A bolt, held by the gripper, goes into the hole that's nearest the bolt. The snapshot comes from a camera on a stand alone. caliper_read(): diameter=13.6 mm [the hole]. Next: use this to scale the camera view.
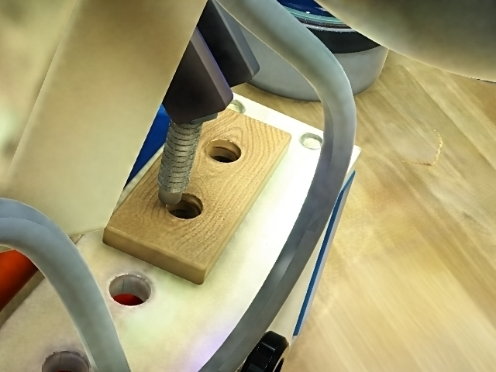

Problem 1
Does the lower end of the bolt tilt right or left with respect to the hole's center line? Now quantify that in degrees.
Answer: left, 2.2°
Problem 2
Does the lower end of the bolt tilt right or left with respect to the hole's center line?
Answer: left
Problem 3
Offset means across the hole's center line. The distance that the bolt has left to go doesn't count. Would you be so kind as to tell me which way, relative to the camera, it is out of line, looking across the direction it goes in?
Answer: Toward the camera
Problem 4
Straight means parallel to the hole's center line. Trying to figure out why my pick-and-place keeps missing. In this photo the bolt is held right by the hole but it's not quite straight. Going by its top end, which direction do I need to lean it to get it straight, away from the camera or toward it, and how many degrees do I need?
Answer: Toward the camera, 2.1°
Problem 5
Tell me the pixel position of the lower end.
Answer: [169, 198]
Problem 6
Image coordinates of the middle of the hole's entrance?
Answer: [184, 205]
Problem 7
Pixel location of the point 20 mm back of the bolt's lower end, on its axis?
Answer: [178, 156]
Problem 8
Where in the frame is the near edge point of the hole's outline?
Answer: [182, 218]
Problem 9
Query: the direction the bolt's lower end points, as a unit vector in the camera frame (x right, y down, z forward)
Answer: [-0.22, 0.74, 0.63]
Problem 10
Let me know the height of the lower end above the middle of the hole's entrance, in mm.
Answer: 2.9 mm
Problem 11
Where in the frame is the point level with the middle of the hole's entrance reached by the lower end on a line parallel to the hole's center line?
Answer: [168, 204]
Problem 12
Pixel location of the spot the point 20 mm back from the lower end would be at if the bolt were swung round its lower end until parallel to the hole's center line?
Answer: [176, 157]
